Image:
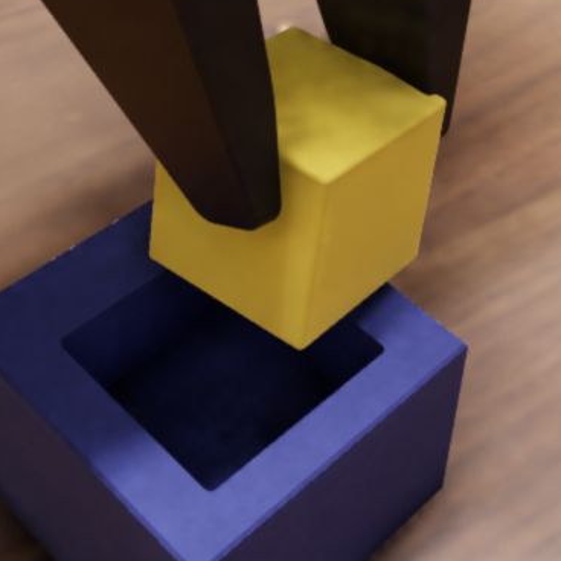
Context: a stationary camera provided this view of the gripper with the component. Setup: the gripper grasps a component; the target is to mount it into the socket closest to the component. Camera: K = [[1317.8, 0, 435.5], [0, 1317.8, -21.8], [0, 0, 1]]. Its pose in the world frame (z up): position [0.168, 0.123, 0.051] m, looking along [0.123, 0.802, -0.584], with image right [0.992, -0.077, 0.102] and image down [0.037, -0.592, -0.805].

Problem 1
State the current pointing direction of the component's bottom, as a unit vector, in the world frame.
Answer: [-0.07, -0.17, -0.98]
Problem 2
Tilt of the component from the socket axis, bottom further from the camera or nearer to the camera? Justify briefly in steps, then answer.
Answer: Bottom at [285, 258]
20 mm back along its center line: [304, 126]
If it were straight, that would be at [291, 143]
The difference has a component of 18.9 px further from the camera
At about 5.74 px/mm, that's 18.9 / 5.74 = 3.3 mm
Its back end leans asin(3.3 / 20) = 9° that way, so its bottom points nearer to the camera
Answer: Nearer
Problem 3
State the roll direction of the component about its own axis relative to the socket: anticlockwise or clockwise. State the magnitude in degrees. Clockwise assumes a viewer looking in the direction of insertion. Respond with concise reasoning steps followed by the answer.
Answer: Across its bottom, its midline runs from [213, 215] to [362, 303]
Matched to the socket, that would run from [221, 210] to [354, 309]
So it's rolled about 7° anticlockwise
Answer: Anticlockwise, 7°
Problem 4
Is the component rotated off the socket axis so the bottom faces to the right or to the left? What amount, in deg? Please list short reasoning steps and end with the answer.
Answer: Bottom at [285, 258]
20 mm back along its center line: [304, 126]
If it were straight, that would be at [291, 143]
The difference has a component of 12.5 px to the right
At about 8.4 px/mm, that's 12.5 / 8.4 = 1.5 mm
Its back end leans asin(1.5 / 20) = 4° that way, so its bottom points to the left
Answer: Left, 4°
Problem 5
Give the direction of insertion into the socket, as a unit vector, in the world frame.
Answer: [0.00, 0.00, -1.00]
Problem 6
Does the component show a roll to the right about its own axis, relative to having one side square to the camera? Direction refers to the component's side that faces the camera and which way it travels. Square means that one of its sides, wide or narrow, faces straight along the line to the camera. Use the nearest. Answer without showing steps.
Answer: No
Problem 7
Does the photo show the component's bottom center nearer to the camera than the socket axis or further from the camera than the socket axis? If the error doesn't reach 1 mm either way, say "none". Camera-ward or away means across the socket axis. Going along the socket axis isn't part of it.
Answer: Further
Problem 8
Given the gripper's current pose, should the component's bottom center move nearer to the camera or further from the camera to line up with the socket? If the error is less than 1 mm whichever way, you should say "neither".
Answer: Nearer
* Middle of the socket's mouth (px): [223, 345]
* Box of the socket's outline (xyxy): [56, 224, 387, 494]
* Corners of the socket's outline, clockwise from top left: [56, 341], [235, 224], [387, 349], [209, 494]
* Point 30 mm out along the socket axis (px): [226, 167]
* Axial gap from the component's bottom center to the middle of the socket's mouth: 3.0 mm
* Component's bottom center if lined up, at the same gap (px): [224, 329]
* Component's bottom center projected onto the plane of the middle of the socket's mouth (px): [284, 273]
